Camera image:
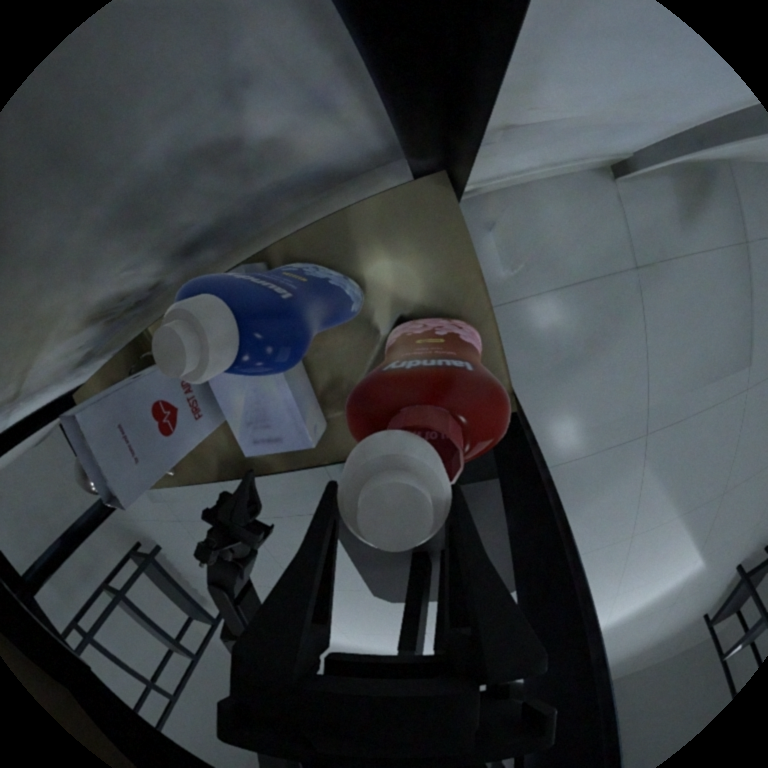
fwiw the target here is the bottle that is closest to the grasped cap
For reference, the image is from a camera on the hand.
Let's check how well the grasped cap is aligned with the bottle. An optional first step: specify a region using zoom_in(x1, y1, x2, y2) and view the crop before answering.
zoom_in(320, 390, 540, 610)
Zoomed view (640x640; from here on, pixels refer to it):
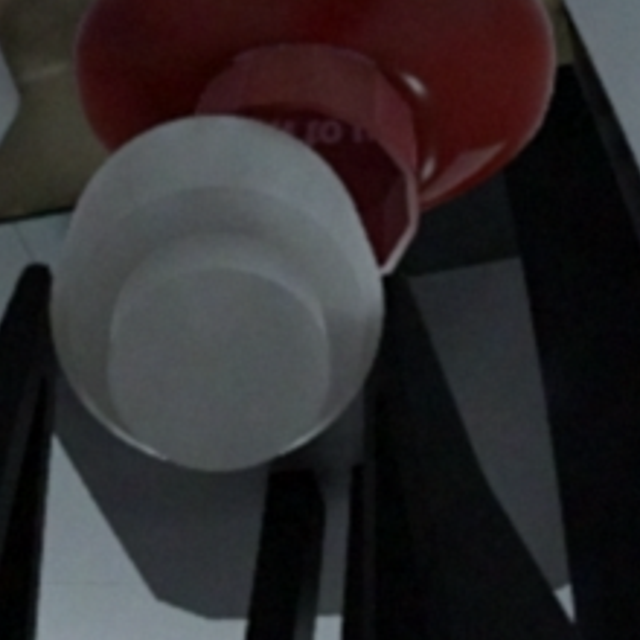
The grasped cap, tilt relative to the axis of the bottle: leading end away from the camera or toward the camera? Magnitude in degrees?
Away, 18.9 deg
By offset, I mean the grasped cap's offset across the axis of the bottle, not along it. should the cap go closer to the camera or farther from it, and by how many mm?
closer to the camera, 1.6 mm
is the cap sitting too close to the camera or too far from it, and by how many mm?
too far from the camera, 1.6 mm
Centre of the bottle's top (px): (294, 209)
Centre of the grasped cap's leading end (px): (215, 269)
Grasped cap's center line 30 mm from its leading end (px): (216, 362)
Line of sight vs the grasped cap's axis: 22.2 deg
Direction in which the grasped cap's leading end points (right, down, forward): [0.02, -0.08, 1.00]
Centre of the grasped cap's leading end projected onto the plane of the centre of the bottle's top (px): (229, 206)
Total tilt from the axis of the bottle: 19.8 deg
